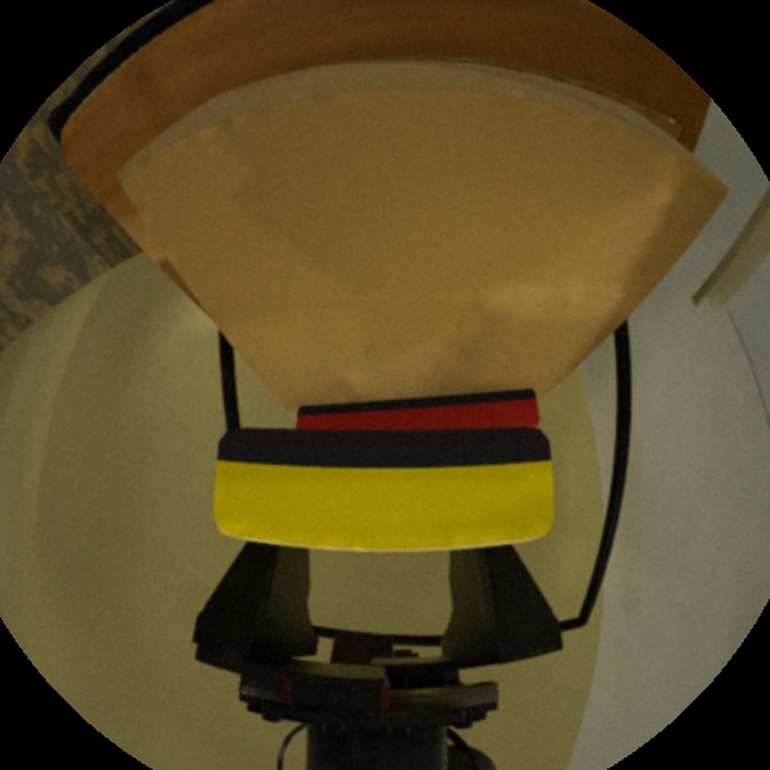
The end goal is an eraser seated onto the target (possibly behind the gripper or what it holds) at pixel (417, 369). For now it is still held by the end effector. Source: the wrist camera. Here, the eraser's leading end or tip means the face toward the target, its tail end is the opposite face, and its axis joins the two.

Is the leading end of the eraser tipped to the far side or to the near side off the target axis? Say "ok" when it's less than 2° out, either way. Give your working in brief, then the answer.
If it were straight, the eraser would be seen about 80° from end-on
It's seen about 85° from end-on
Its tail end leans 85 - 80 = 5° to the far side, so its leading end points to the near side
Answer: near side
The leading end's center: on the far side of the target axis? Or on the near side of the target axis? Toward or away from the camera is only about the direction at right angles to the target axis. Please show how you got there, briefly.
Leading end at (384, 460), target at (417, 369)
Gap along the axis ≈ 42.3 mm
Pushed straight on, it lands at (384, 368)
Its miss has a component of 2.4 px to the near side
Scale that way ≈ 0.98 px/mm
Offset = 2.4 / 0.98 = 2.4 mm
Answer: near side
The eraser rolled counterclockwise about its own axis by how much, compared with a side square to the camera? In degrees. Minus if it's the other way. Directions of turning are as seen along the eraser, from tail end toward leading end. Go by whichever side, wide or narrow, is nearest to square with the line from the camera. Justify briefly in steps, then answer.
Across its leading end, its midline runs from (307, 459) to (461, 459)
Square to the camera, that would run from (307, 459) to (460, 459)
So it's rolled about 0°
Answer: 0
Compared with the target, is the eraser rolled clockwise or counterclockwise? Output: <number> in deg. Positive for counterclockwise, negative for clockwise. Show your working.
Across its leading end, its midline runs from (307, 459) to (461, 459)
Matched to the target, that would run from (308, 459) to (461, 459)
So it's rolled about 0°
Answer: 0
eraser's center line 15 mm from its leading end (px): (384, 496)
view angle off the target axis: 64°
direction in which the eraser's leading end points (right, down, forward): [0.01, -0.95, 0.32]
